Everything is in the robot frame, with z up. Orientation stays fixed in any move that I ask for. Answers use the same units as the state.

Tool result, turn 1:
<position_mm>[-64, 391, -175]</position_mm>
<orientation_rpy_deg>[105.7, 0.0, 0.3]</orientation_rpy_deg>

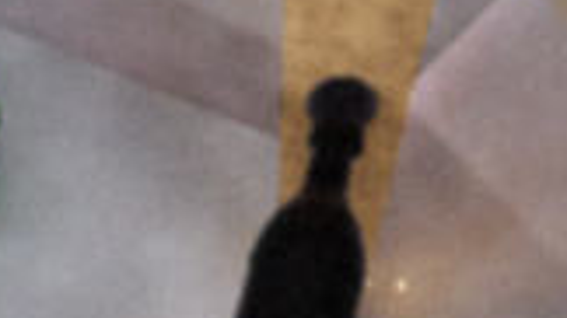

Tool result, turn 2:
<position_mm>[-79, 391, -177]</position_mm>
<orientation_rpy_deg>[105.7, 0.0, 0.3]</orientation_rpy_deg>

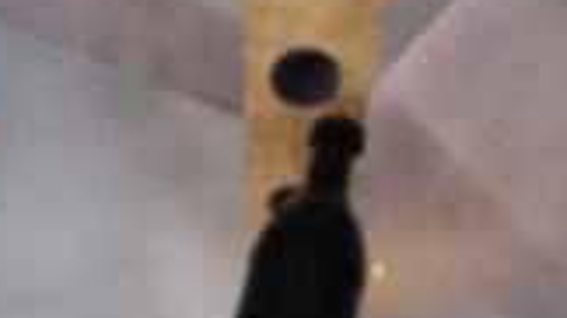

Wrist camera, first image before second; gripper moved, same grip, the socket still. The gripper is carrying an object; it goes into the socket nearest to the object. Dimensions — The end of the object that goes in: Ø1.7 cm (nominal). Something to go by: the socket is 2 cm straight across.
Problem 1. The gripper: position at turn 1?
[-64, 391, -175]
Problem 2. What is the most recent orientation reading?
[105.7, 0.0, 0.3]
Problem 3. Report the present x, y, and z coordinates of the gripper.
[-79, 391, -177]
